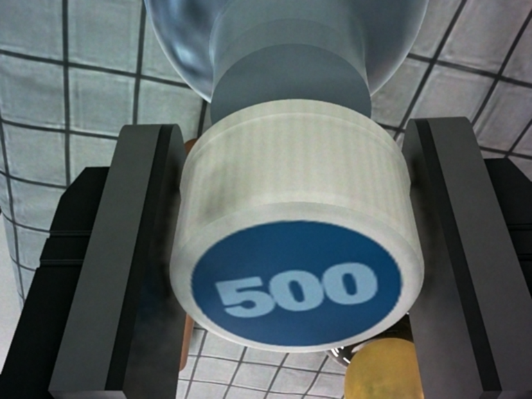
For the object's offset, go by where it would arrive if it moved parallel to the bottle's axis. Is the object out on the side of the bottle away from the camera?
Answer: Yes
